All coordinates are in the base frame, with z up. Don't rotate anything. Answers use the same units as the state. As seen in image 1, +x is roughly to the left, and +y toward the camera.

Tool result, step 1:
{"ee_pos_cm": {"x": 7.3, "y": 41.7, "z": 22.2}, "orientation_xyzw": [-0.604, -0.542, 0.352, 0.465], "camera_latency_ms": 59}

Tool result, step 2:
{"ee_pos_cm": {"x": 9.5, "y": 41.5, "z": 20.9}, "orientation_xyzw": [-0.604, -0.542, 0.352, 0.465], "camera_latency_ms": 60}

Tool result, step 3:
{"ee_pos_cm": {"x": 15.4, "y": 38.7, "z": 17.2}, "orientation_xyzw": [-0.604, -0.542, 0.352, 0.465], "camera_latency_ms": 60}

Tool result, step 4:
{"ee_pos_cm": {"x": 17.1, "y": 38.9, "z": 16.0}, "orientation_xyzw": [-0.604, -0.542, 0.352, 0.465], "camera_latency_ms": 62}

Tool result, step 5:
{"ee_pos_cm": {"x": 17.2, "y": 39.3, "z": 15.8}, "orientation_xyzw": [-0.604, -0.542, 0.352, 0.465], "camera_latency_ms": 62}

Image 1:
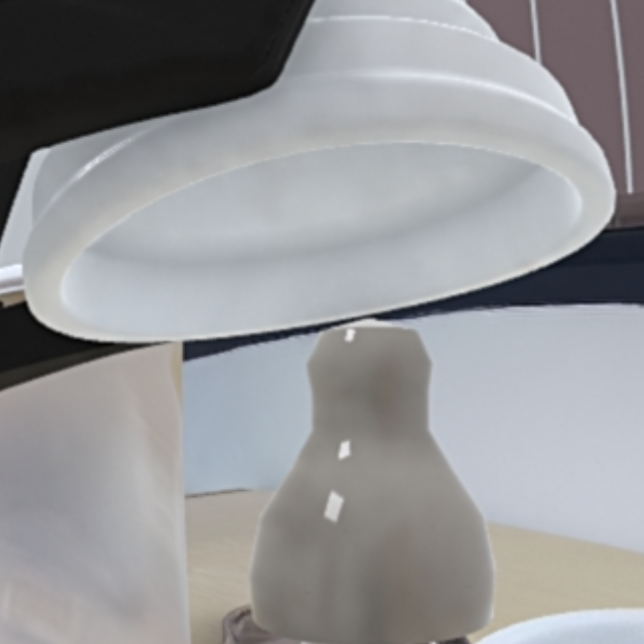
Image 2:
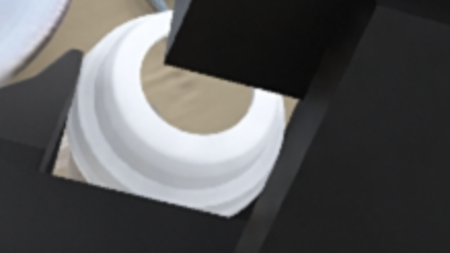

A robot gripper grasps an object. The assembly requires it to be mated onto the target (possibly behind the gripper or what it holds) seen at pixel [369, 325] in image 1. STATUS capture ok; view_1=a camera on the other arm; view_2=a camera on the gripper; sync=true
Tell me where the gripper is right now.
{"x": 17.2, "y": 39.3, "z": 15.8}
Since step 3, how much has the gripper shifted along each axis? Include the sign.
{"x": 1.8, "y": 0.6, "z": -1.4}
